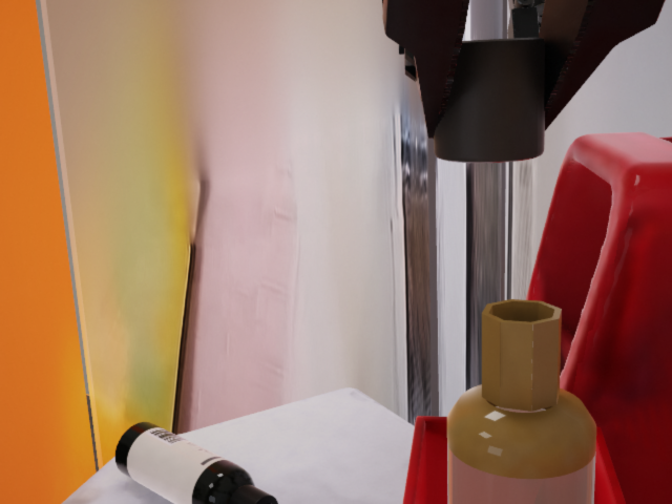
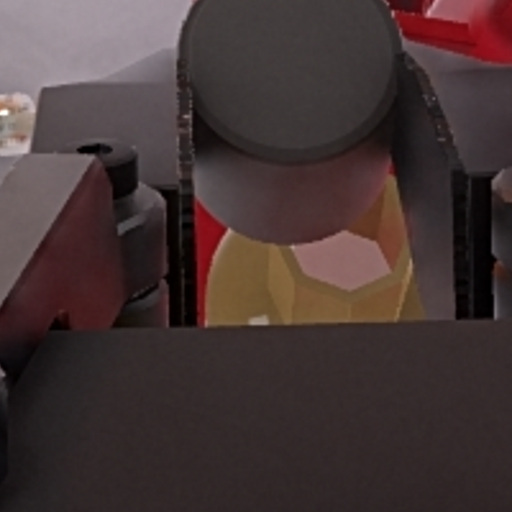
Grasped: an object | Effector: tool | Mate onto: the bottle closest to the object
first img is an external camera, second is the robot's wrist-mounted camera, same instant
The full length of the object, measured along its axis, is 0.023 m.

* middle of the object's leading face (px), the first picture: (488, 156)
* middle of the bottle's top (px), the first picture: (521, 311)
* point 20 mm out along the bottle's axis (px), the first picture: (522, 221)
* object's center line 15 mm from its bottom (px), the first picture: (488, 81)
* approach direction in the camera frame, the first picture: [0.04, 0.97, 0.24]
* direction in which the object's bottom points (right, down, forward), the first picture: [0.05, 0.97, 0.24]
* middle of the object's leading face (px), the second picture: (285, 145)
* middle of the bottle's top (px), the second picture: (345, 229)
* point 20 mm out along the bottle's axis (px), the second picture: (354, 166)
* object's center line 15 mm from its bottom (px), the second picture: (289, 86)
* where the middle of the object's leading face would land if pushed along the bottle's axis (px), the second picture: (277, 258)
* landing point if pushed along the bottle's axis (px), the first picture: (488, 318)
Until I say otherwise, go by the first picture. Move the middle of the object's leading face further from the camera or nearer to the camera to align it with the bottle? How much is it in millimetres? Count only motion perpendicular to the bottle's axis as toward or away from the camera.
further, 5 mm
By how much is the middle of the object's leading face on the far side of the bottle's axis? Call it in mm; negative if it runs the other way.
-5
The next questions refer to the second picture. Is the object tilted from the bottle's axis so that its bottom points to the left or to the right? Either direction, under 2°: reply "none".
none
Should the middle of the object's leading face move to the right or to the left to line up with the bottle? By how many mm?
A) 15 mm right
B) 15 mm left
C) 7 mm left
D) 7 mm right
D
